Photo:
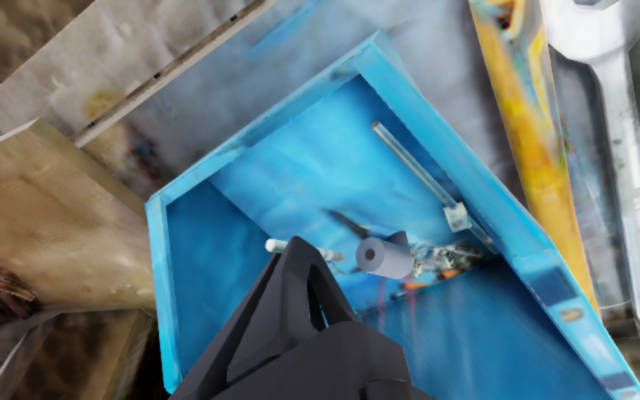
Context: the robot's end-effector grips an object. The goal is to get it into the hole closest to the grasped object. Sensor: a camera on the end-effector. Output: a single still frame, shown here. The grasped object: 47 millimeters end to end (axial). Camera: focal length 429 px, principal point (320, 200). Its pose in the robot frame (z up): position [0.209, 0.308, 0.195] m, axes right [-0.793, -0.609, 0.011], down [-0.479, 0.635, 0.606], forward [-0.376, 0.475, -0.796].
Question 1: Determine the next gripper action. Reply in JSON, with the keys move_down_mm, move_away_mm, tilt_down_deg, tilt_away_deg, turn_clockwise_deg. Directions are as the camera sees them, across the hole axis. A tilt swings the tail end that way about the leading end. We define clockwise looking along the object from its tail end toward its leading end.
{"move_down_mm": -5.1, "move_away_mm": 2.6, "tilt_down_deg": -3, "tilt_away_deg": 3, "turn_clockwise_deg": 0}
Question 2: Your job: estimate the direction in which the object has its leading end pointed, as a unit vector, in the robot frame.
[-0.88, 0.10, -0.47]
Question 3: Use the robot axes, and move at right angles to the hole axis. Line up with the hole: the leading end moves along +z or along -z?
-z
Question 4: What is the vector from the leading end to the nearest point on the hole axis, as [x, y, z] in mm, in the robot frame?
[2.0, -1.8, -5.0]
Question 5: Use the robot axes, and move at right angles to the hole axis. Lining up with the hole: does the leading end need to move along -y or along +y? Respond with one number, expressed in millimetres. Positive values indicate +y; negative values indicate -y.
-2
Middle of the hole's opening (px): (369, 254)
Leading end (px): (341, 257)
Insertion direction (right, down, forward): [0.65, 0.25, 0.71]
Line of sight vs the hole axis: 36°
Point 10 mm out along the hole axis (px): (358, 251)
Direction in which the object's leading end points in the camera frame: [0.63, 0.20, 0.75]
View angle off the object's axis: 37°
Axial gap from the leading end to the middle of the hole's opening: 25 mm
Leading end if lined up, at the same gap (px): (339, 245)
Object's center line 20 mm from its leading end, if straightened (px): (312, 250)
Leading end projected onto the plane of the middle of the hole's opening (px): (371, 265)
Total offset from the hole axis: 6 mm
